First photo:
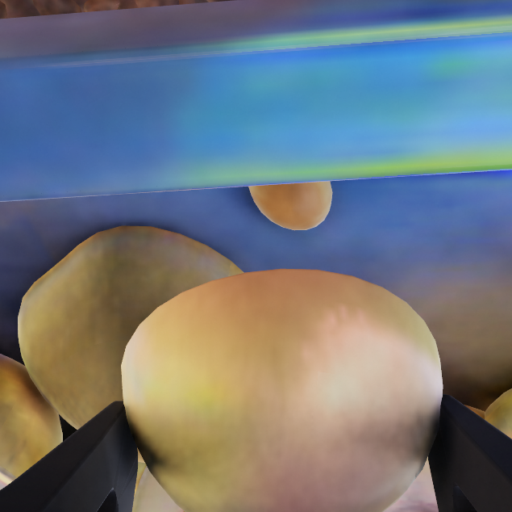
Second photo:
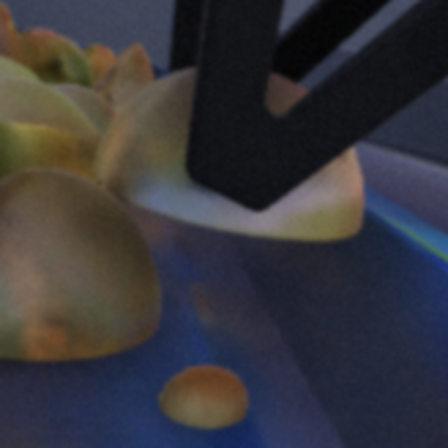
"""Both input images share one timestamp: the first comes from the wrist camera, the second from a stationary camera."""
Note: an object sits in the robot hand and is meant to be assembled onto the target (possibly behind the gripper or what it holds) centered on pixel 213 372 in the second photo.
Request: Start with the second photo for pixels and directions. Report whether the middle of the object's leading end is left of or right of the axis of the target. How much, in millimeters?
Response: 9.0 mm left

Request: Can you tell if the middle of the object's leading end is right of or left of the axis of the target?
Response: Left

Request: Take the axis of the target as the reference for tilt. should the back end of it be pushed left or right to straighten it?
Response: right

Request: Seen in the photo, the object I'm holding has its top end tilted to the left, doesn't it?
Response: Yes

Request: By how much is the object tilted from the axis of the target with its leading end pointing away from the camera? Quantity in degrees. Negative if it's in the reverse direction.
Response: 1

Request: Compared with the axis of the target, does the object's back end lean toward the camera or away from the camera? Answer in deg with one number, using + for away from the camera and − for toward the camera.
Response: -1

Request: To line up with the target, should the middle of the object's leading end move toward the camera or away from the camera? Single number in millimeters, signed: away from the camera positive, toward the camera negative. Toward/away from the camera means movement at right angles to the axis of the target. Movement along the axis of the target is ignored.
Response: -1.8

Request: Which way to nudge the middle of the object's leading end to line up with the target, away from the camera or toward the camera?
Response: Toward

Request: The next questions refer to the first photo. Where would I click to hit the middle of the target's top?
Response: (291, 207)

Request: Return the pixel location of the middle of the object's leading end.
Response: (281, 378)

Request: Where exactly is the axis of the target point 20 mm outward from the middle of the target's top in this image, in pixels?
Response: (297, 267)

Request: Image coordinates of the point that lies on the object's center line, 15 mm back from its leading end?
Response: (285, 458)

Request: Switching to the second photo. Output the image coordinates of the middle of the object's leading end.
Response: (225, 195)

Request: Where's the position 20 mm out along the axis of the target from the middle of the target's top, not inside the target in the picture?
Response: (238, 295)

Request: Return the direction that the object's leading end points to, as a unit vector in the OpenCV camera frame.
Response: [-0.19, 0.91, 0.36]

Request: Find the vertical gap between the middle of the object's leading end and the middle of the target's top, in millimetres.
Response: 40.0

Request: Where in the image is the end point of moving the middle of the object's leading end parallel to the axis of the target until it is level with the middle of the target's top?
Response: (177, 357)

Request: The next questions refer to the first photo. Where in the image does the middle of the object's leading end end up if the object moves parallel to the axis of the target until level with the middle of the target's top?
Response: (274, 237)
